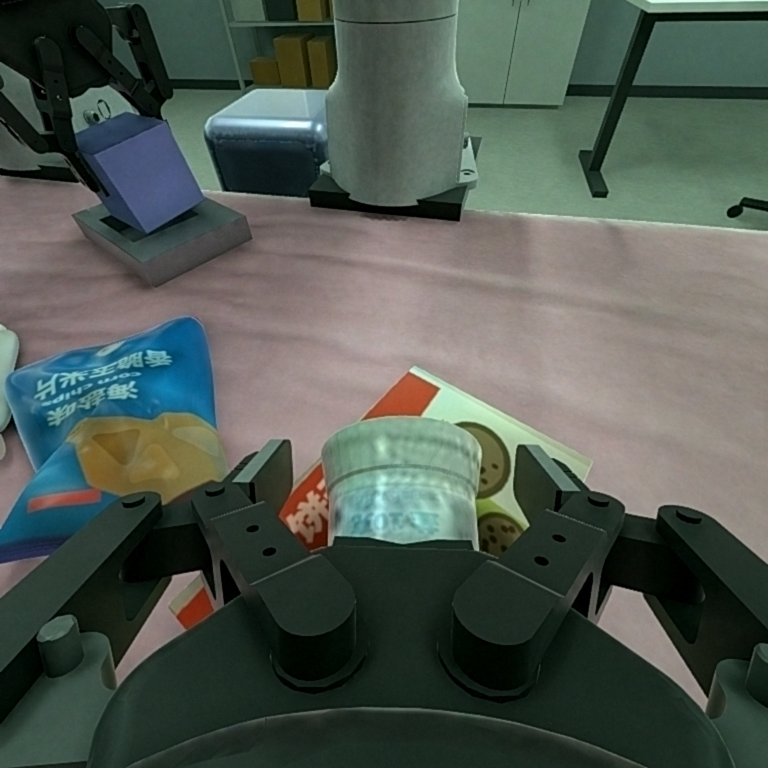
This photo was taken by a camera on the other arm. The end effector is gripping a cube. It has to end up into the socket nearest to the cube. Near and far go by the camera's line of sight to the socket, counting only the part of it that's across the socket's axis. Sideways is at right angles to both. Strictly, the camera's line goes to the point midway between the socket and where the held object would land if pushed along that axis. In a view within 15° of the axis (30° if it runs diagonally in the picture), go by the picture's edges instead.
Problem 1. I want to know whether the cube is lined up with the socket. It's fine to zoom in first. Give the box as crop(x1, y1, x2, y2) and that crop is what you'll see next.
crop(60, 80, 290, 310)
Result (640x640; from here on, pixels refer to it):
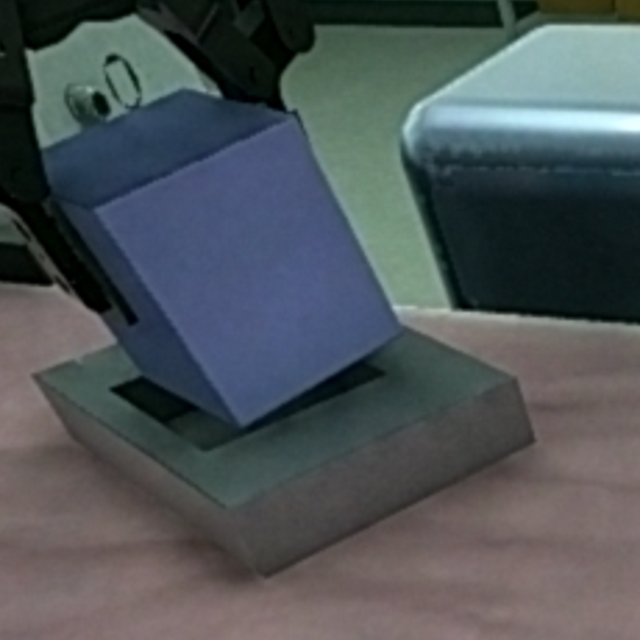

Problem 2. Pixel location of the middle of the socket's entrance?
(247, 381)

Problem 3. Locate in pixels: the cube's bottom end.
(274, 355)

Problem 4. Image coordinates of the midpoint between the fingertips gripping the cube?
(215, 263)

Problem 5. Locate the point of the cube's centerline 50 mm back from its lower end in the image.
(179, 203)

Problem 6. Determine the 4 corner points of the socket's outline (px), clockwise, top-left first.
(106, 388), (283, 320), (388, 373), (204, 453)

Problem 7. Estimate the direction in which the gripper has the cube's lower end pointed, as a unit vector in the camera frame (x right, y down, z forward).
[0.13, 0.59, 0.79]

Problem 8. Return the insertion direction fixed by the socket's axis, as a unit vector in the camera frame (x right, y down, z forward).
[0.03, 0.65, 0.76]

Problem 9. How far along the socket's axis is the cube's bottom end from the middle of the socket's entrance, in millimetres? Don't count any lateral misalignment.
6.3 mm

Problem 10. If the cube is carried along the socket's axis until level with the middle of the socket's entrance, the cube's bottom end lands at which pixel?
(282, 373)

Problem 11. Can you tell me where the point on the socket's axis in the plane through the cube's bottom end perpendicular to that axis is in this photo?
(238, 363)

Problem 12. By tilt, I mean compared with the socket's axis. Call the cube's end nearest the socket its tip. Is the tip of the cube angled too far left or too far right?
Too far right

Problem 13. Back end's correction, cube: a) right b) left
a

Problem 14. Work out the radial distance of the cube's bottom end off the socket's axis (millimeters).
11.7 mm
